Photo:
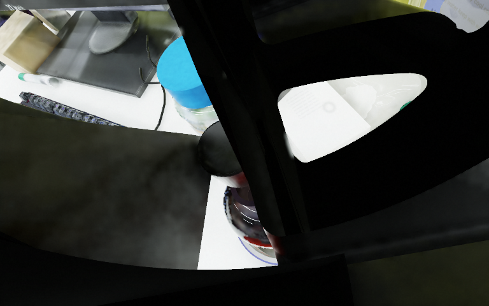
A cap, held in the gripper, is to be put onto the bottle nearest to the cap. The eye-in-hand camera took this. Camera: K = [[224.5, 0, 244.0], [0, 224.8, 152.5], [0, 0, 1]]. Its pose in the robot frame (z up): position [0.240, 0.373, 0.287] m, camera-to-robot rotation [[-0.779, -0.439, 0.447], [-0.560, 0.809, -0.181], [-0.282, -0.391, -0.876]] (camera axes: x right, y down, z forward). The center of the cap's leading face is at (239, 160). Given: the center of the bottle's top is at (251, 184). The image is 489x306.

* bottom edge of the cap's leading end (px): (239, 188)
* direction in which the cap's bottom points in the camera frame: [0.24, 0.35, 0.90]
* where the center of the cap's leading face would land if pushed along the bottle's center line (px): (245, 168)
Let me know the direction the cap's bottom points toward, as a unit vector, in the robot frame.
[0.06, -0.02, -1.00]
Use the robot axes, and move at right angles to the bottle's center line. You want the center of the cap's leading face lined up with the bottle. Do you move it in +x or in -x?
-x
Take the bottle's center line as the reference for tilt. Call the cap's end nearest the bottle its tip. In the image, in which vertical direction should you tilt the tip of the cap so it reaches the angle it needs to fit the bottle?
Down
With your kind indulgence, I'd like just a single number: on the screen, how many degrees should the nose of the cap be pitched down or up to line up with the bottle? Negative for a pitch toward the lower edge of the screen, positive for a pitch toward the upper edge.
-3°
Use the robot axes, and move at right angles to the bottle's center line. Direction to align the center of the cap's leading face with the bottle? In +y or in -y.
+y
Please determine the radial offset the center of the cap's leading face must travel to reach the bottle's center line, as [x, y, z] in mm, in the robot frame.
[-7.8, 5.7, 0.0]
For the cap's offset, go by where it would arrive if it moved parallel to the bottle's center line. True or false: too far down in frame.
False
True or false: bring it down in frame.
True
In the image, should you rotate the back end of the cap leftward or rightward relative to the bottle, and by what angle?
Leftward, 2°
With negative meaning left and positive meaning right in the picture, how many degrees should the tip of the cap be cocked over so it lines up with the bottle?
2°
